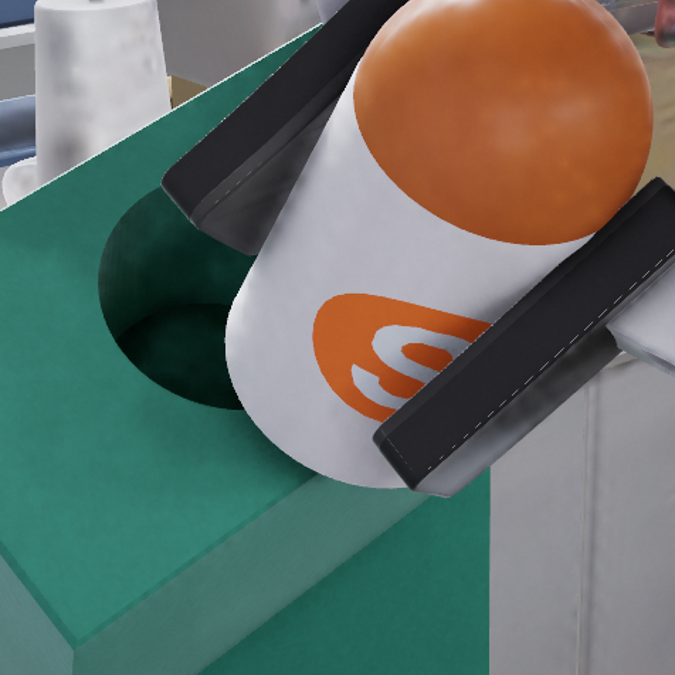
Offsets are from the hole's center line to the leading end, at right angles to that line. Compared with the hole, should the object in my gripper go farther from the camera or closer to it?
It should go farther from the camera.

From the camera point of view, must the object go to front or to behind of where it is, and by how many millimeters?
To behind, 8.8 mm

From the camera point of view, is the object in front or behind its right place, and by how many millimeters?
In front, 8.8 mm

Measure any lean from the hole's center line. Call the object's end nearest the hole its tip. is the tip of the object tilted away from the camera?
no

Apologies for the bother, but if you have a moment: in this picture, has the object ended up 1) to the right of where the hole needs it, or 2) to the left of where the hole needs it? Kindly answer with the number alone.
1

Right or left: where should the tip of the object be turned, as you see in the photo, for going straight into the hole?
right

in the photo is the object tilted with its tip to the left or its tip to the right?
left
